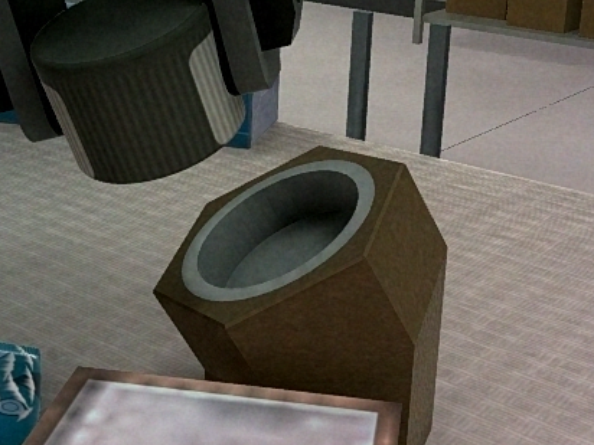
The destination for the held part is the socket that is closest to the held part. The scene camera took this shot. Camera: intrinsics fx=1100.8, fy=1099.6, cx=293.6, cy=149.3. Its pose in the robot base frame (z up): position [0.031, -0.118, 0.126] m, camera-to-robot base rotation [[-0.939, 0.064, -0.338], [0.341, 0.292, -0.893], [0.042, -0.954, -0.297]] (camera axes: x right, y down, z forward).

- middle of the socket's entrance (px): (276, 226)
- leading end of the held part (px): (162, 134)
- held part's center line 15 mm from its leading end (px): (133, 59)
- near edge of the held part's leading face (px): (182, 173)
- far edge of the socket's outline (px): (254, 193)
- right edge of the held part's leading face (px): (243, 100)
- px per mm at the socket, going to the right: 5.1
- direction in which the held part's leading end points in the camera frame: [0.26, 0.82, 0.51]
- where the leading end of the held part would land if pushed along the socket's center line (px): (251, 277)
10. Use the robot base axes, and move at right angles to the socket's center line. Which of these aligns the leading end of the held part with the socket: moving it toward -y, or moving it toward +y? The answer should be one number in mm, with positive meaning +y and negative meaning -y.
-11.3
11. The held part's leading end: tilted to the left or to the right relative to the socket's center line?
left
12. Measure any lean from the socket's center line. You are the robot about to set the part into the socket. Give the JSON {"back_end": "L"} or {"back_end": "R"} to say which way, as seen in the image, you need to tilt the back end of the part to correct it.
{"back_end": "L"}
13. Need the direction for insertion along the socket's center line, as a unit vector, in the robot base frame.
[-0.51, 0.00, -0.86]
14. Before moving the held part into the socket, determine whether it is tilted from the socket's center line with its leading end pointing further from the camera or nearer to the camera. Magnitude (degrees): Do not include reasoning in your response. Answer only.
6.6 degrees further
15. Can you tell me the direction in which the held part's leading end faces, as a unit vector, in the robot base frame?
[-0.36, -0.13, -0.92]
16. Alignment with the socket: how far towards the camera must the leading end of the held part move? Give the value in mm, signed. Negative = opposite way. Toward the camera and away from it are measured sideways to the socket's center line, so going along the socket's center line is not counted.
-12.0
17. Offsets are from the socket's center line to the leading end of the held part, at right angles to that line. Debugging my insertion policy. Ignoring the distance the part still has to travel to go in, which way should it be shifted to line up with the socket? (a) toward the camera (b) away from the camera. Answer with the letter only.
b
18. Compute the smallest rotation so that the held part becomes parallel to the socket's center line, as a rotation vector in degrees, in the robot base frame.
[6, 9, -4]
